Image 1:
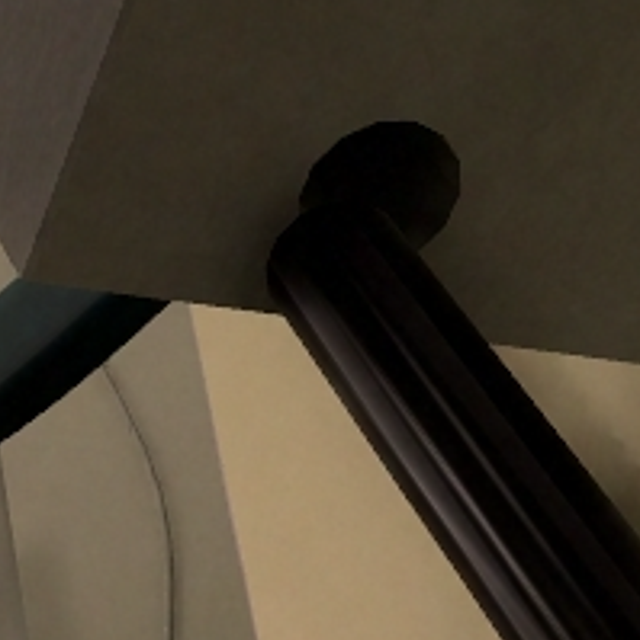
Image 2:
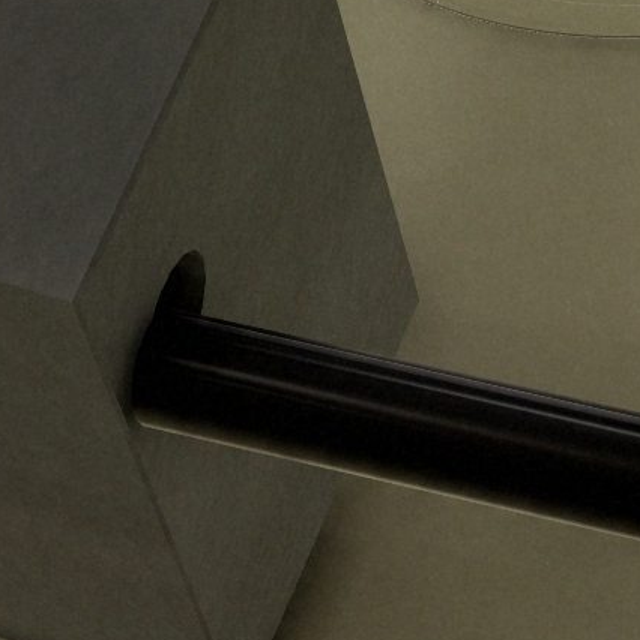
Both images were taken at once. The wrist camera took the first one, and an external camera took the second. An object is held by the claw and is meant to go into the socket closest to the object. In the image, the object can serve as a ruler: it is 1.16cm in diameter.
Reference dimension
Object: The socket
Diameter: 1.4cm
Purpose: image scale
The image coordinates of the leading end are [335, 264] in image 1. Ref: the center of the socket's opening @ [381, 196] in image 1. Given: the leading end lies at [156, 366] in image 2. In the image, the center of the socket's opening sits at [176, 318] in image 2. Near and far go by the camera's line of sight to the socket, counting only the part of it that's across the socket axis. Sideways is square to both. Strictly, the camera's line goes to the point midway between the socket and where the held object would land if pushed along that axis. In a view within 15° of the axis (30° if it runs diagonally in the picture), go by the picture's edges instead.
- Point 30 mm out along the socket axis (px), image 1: [551, 416]
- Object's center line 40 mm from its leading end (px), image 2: [548, 455]
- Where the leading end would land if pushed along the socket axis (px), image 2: [147, 364]
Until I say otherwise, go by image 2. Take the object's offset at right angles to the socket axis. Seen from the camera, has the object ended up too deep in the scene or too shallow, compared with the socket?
Too shallow
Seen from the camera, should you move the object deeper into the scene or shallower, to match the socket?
Deeper
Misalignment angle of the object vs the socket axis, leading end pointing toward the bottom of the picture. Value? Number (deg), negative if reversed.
4
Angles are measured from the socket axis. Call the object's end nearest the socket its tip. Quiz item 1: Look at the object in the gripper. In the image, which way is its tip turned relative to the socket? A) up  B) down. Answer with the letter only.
B
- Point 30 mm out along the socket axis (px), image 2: [464, 404]
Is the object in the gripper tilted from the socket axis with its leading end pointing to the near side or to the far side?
Far side
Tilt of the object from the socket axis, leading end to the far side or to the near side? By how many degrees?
Far side, 2°
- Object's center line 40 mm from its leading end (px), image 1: [546, 554]
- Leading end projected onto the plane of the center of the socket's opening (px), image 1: [331, 258]
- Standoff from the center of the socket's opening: 1 mm
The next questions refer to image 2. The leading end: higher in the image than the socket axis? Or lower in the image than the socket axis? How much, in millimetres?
Lower, 5 mm
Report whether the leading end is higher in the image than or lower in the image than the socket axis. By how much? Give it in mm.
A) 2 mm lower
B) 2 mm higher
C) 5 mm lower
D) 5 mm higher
C
